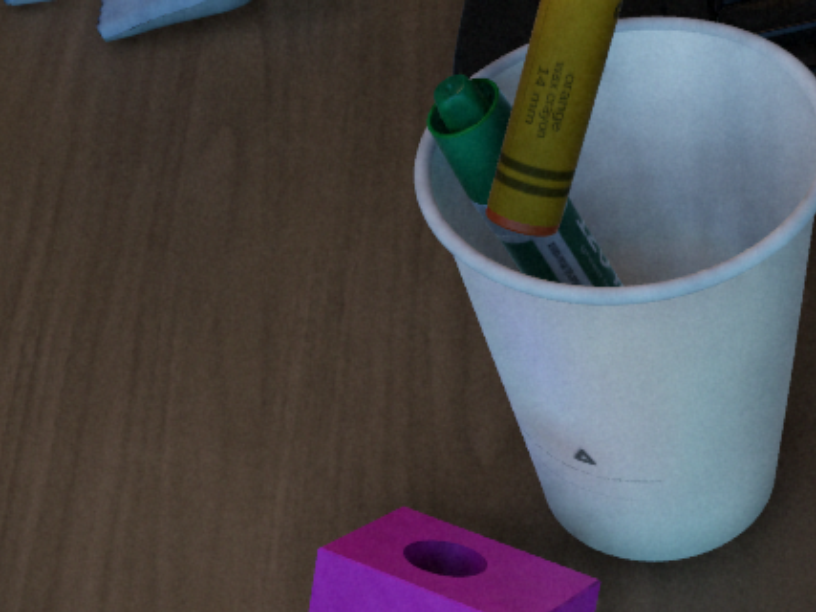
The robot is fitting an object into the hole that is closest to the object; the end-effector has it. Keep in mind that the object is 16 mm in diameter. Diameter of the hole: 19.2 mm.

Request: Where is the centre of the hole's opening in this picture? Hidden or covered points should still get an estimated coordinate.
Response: (445, 558)
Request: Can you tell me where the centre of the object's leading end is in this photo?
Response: (521, 223)
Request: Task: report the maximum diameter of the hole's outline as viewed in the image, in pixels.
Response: 85 px
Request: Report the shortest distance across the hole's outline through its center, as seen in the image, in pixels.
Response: 34 px
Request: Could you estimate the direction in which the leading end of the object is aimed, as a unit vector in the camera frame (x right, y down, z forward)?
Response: [-0.21, 0.88, 0.42]
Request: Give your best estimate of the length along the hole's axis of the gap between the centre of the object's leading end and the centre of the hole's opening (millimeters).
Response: 78.8 mm
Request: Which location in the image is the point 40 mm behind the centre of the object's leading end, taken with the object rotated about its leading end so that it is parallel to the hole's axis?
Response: (554, 33)
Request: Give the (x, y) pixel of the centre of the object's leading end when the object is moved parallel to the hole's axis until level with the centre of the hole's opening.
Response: (461, 562)
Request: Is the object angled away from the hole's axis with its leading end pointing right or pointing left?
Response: left
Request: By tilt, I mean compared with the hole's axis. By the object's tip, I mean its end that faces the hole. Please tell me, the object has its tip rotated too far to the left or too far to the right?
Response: Too far to the left.
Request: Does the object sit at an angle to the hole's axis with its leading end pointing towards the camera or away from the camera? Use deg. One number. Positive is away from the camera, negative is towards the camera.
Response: 3
